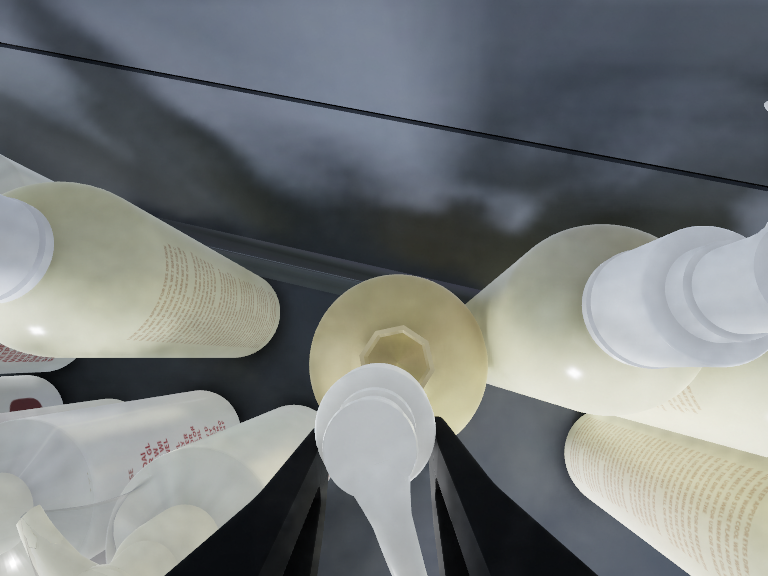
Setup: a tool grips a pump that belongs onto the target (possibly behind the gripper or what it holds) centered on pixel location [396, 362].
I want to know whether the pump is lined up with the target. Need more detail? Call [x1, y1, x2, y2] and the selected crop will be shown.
[260, 296, 540, 576]
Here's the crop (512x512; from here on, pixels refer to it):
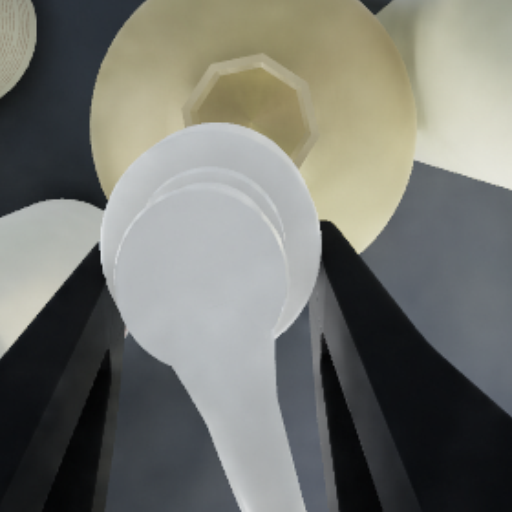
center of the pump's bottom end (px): (216, 218)
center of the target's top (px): (249, 122)
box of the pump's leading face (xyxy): [123, 122, 311, 318]
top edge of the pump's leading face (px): (216, 122)
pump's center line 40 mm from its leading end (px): (199, 279)
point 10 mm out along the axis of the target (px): (248, 123)
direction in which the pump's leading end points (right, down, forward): [0.03, 0.16, 0.99]
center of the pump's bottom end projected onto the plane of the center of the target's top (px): (220, 210)
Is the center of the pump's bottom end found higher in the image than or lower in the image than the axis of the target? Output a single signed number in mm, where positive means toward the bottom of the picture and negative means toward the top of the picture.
14.6
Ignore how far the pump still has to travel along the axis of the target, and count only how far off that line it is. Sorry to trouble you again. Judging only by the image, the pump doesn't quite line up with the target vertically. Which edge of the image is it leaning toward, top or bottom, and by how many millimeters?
Bottom, 14.6 mm
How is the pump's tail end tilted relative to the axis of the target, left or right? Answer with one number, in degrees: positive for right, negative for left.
1
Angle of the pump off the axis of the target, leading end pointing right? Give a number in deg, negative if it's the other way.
-1
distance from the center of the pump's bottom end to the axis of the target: 15.4 mm
